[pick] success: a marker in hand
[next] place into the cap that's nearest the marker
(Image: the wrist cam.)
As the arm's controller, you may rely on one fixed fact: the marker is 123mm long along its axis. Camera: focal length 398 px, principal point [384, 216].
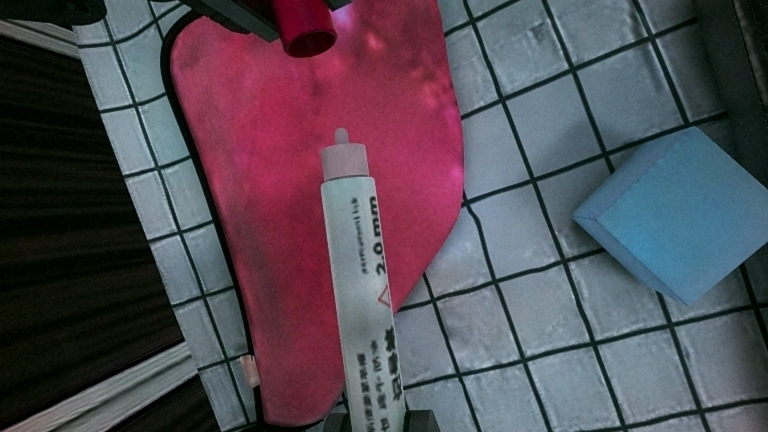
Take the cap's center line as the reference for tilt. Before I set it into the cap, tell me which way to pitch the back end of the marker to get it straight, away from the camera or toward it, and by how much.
Away from the camera by 1.6°

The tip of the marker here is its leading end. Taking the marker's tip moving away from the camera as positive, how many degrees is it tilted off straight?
1.6°

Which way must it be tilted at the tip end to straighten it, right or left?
left

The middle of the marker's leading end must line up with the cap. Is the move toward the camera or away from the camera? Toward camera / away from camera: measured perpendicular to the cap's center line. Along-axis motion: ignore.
away

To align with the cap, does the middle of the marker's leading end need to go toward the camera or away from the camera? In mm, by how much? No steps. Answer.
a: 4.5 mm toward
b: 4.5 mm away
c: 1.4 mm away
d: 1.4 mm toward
b
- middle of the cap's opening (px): [311, 45]
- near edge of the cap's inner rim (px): [307, 33]
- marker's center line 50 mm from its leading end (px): [364, 306]
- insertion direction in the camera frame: [-0.31, -0.95, 0.01]
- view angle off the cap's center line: 64.7°
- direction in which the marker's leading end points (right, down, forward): [-0.14, -0.99, 0.04]
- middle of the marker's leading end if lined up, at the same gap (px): [339, 131]
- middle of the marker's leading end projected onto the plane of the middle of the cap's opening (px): [310, 37]
